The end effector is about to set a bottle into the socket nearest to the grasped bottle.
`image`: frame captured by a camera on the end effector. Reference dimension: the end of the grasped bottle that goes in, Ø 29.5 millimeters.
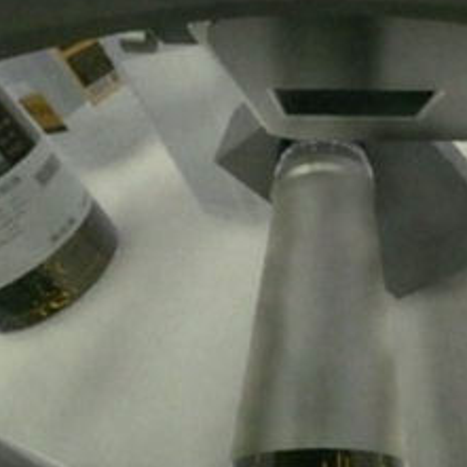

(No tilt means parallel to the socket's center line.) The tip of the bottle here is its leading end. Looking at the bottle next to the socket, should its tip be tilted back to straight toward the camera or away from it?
Its tip should be tilted back away from the camera.

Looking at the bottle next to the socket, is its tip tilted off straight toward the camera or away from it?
Its tip is tilted off toward the camera.

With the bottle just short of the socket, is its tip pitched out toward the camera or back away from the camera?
Out toward the camera
